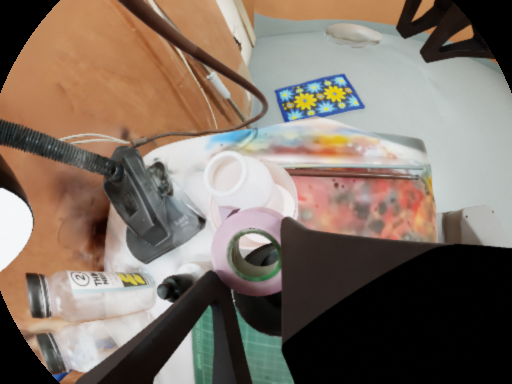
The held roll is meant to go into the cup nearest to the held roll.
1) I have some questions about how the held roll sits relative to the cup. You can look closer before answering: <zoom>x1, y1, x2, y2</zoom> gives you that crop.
<zoom>130, 94, 420, 384</zoom>
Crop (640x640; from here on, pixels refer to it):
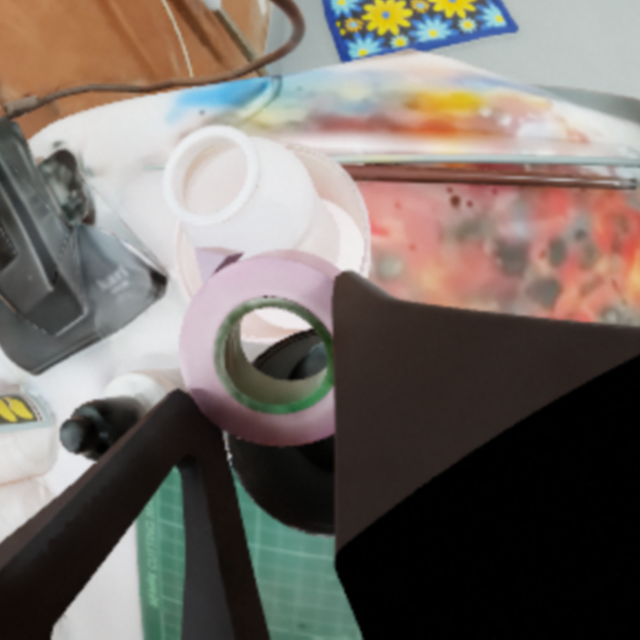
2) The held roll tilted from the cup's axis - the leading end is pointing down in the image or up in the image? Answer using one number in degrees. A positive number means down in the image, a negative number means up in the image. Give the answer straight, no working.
-14
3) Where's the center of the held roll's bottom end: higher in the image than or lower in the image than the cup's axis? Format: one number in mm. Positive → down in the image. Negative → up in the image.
-29.8
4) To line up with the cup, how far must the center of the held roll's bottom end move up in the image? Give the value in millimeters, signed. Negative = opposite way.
-29.8
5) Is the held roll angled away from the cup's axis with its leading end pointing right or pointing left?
Left
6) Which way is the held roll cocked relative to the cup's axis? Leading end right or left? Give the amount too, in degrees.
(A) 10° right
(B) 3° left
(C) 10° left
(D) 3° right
B
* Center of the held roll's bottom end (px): x=287, y=336
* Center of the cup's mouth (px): x=333, y=438
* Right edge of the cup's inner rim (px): x=447, y=436
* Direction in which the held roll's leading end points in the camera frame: [0.22, 0.03, 0.98]
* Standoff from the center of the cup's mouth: 17.8 mm
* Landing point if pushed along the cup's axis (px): x=304, y=335
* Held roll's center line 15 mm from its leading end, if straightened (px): x=268, y=336
